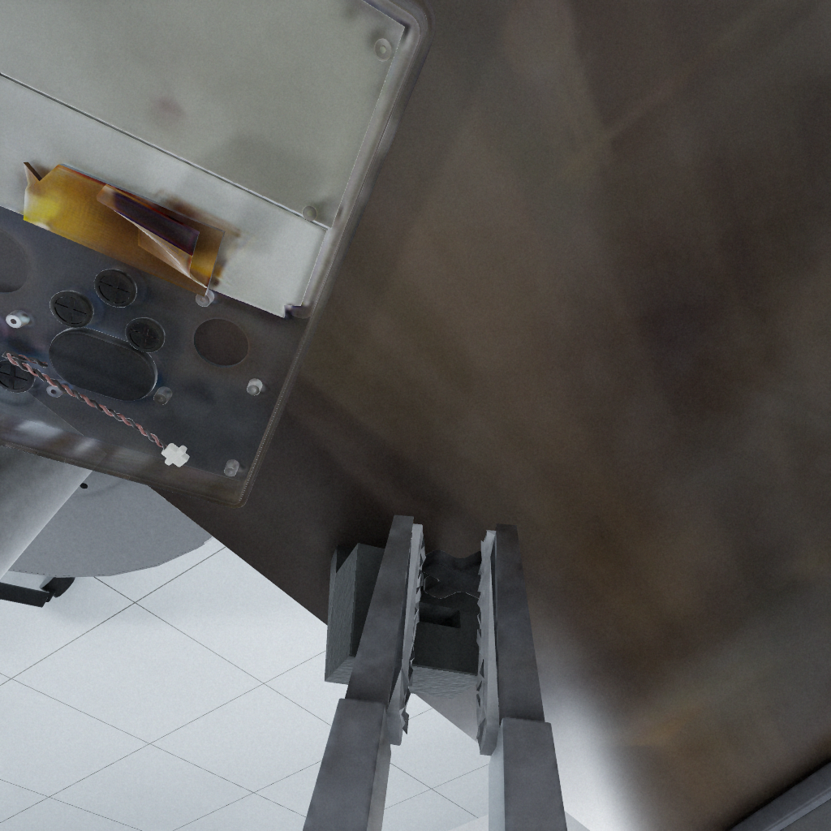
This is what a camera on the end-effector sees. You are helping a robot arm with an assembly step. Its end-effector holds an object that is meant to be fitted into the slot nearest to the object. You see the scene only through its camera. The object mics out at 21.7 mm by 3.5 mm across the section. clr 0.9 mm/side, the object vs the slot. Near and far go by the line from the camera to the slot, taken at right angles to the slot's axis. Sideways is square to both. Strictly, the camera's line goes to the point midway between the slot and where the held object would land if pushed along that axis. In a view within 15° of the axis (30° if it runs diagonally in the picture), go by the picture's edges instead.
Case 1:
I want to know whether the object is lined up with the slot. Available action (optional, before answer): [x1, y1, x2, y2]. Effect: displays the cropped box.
[280, 490, 450, 660]
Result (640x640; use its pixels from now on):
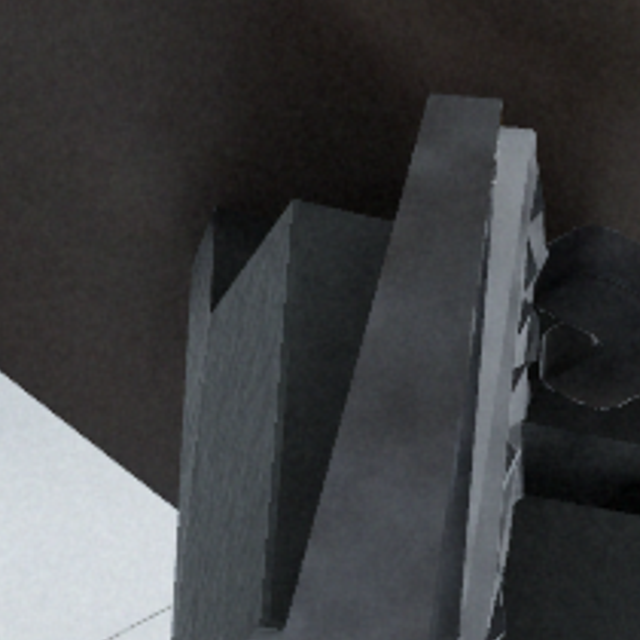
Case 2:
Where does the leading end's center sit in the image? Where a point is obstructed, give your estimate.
[567, 374]
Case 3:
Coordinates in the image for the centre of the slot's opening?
[533, 459]
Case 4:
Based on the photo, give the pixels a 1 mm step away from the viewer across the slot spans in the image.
11.8
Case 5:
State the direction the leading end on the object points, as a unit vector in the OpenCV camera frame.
[-0.66, 0.51, 0.55]
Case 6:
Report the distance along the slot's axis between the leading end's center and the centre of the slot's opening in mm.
9 mm
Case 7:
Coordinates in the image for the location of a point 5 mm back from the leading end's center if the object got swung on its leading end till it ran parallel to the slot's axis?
[600, 342]
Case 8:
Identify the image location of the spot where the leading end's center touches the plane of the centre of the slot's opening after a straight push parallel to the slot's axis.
[510, 430]
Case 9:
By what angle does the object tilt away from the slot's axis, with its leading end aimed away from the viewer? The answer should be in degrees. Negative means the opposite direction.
-9.3
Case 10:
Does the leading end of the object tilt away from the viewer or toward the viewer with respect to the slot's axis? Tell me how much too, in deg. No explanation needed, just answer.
Toward, 9.3 degrees
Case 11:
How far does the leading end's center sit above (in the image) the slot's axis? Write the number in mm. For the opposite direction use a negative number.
+2
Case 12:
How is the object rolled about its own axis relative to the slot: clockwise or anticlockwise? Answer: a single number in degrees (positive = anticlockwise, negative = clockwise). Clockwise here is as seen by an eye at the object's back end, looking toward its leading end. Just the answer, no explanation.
-3.1
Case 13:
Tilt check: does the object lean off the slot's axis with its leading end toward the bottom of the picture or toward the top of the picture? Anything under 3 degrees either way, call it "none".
Up
